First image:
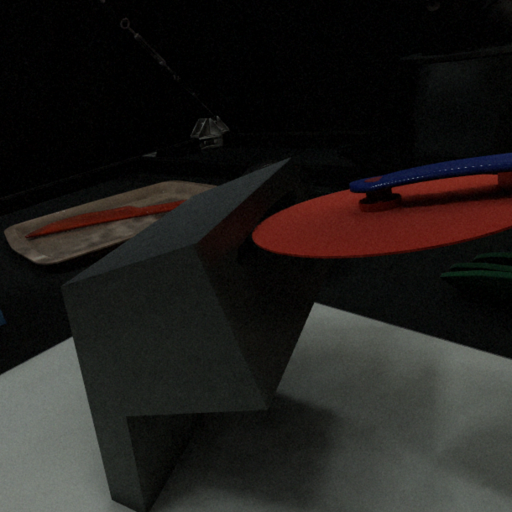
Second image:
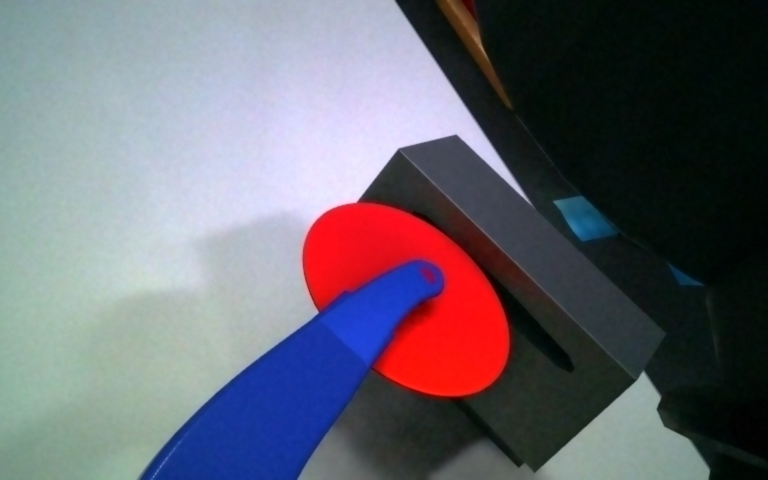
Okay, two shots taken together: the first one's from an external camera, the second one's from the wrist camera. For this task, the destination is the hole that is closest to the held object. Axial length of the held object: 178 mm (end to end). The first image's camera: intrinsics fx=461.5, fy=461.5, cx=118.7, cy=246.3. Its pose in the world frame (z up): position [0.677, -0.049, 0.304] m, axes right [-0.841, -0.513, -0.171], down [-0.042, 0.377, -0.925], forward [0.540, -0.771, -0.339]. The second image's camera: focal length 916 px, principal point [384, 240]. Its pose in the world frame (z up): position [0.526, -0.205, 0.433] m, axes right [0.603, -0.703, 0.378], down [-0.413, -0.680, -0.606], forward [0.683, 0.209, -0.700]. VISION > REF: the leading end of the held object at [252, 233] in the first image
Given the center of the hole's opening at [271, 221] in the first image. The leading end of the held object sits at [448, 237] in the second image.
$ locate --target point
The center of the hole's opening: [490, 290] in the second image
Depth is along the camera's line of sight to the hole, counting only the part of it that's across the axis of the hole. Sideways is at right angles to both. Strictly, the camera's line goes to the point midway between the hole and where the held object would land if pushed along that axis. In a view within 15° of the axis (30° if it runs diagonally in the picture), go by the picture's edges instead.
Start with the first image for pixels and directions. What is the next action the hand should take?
Swing the held object's tail end 8° up in the image and 16° toward the camera, pivoting on its leading end. Move the held object 18.8 mm away from the camera. Then slide it straight in.
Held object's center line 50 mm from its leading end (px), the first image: [480, 195]
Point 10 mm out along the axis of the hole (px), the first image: [304, 211]
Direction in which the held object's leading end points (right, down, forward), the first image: [-0.91, 0.16, 0.39]
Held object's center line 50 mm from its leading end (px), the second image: [380, 337]
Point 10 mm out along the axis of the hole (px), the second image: [478, 298]
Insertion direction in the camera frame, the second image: [0.45, -0.19, 0.87]
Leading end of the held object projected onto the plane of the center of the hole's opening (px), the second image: [449, 237]
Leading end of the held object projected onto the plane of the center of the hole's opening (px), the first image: [249, 234]
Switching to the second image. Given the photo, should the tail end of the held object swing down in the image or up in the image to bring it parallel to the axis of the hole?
Up
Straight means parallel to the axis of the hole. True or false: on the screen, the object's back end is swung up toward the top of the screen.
False
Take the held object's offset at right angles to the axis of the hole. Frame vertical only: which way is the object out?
Toward the top
